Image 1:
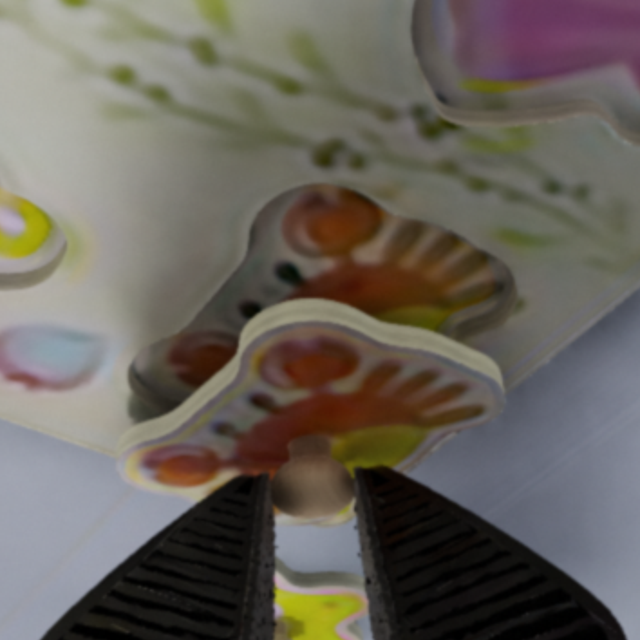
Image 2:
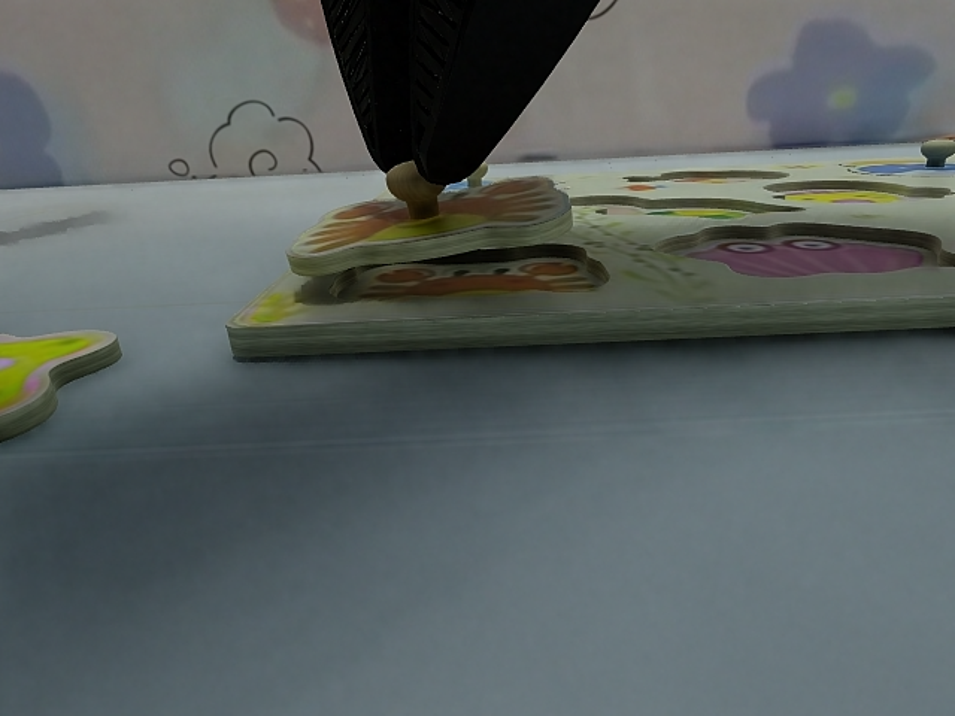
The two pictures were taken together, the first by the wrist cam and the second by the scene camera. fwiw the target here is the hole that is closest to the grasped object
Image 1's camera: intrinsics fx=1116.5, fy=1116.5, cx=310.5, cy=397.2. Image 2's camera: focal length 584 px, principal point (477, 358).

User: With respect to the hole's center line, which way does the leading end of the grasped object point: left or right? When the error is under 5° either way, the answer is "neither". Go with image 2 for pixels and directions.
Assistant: right
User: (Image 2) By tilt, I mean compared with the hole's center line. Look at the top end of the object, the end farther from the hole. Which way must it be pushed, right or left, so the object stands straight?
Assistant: Right
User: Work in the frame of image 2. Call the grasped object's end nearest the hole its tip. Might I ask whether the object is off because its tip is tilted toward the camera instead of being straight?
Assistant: No
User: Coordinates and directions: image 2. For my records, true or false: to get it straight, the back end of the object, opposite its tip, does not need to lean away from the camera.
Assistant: False
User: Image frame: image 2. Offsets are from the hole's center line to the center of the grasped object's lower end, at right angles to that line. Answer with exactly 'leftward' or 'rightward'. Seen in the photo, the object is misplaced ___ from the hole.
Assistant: leftward
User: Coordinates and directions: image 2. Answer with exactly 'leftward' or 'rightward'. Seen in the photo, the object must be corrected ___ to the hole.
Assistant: rightward
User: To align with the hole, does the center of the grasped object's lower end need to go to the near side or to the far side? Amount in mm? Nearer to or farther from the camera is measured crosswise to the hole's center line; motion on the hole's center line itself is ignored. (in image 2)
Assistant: far side, 1.6 mm
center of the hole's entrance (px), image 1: (314, 341)
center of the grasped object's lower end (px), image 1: (300, 418)
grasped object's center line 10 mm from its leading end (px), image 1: (303, 474)
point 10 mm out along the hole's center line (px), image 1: (317, 389)
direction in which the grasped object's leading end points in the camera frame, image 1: [-0.05, -0.85, 0.52]
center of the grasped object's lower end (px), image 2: (433, 228)
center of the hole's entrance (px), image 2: (470, 267)
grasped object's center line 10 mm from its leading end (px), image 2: (424, 183)
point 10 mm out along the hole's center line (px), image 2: (467, 224)
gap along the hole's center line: 9.7 mm
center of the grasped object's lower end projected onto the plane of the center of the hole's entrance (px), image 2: (437, 271)
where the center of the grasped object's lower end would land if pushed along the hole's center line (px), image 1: (298, 372)
